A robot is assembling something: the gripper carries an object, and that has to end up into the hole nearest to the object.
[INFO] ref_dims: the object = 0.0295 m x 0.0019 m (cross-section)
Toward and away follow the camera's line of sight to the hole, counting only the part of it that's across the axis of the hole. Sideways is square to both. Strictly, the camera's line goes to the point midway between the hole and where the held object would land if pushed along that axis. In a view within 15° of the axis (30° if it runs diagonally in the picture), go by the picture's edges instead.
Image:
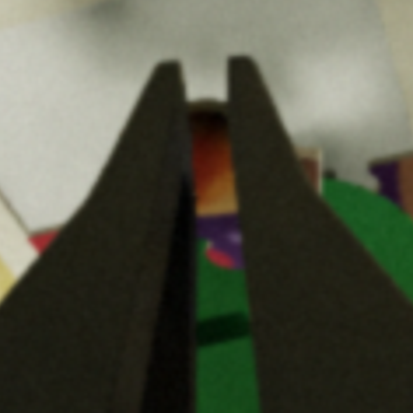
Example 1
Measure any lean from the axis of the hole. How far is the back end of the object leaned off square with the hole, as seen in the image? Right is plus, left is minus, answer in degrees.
10°
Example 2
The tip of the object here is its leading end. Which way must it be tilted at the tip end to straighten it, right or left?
right
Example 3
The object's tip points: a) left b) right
a
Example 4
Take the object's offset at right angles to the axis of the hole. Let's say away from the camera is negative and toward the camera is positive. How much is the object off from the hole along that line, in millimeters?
-4.3 mm
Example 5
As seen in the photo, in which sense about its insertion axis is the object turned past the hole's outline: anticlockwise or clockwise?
clockwise
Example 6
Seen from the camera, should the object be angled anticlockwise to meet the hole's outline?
Yes
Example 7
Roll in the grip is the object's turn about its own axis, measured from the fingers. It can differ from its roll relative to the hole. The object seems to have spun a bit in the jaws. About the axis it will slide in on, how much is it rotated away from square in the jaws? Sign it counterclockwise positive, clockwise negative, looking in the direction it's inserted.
-11°
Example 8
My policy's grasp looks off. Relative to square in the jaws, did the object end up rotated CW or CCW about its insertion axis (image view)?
CW
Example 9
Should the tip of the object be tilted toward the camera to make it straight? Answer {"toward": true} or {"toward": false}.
{"toward": true}
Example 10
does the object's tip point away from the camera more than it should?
yes
